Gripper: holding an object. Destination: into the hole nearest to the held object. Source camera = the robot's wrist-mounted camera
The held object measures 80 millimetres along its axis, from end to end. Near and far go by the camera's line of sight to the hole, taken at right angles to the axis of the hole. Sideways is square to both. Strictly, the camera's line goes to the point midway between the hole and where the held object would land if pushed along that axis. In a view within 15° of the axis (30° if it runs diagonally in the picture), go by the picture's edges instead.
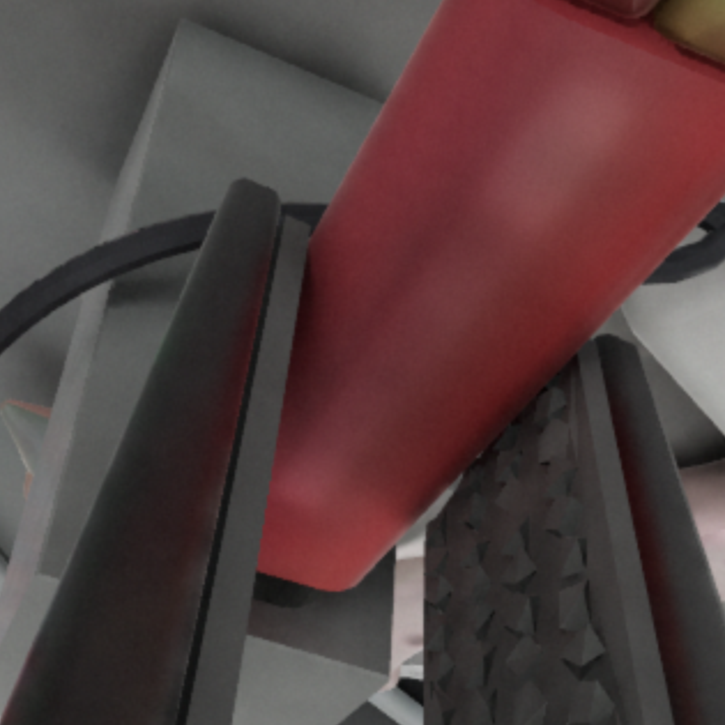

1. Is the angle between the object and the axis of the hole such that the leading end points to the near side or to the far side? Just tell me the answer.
far side
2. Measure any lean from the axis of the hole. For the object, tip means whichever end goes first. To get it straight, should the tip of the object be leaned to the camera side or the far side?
Lean it 3° to the camera side.
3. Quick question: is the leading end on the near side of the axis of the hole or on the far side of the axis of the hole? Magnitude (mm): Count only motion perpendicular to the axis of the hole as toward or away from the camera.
0.0 mm
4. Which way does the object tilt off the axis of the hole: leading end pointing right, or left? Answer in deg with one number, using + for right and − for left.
+1
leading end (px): (268, 531)
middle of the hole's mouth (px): (225, 531)
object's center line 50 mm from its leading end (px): (522, 186)
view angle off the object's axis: 34°
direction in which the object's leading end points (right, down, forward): [-0.33, 0.49, 0.80]
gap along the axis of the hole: 4.5 mm
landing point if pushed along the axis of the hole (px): (252, 552)
